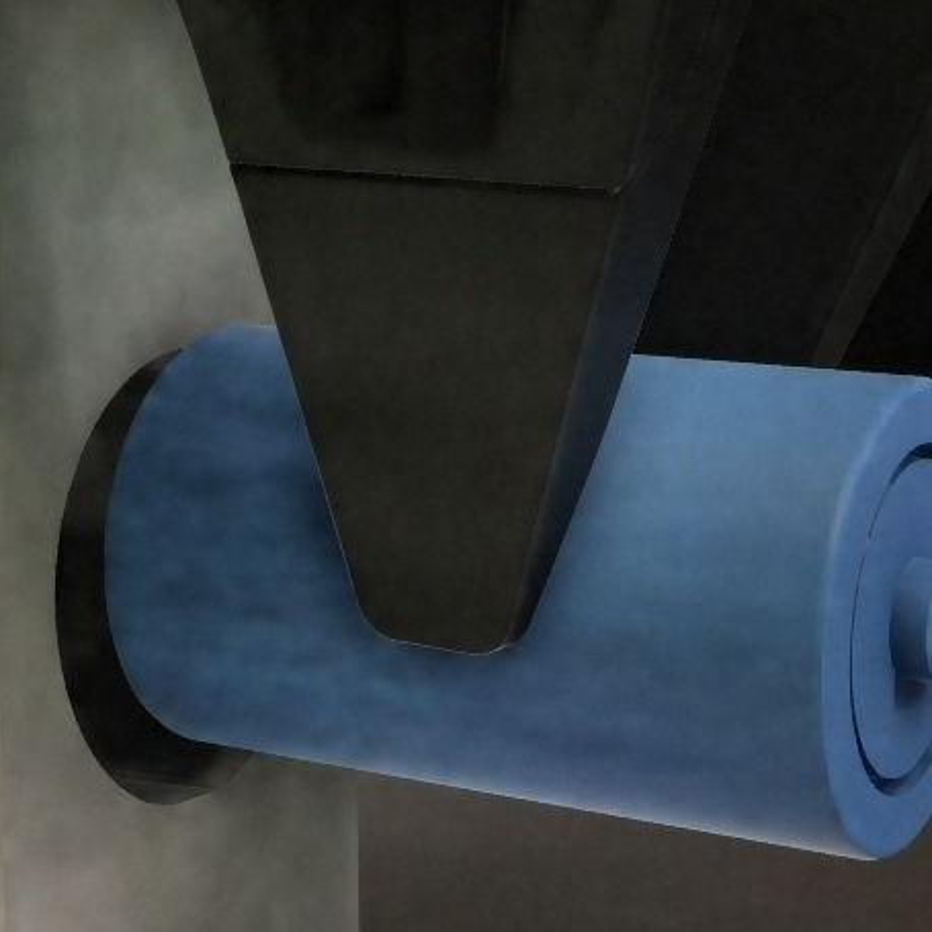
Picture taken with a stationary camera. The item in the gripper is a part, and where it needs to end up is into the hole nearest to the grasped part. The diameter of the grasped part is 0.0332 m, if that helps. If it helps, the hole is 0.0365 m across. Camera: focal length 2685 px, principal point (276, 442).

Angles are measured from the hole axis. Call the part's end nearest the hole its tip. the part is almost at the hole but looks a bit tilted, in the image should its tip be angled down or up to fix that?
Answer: its tip should be angled down.
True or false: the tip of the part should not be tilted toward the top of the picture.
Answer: True
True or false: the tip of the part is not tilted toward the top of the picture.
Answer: False
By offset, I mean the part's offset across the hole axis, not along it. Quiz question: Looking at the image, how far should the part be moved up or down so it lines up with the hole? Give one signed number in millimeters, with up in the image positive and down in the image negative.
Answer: -3.8 mm
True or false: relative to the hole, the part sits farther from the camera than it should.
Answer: True
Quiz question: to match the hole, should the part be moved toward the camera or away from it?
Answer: Toward it
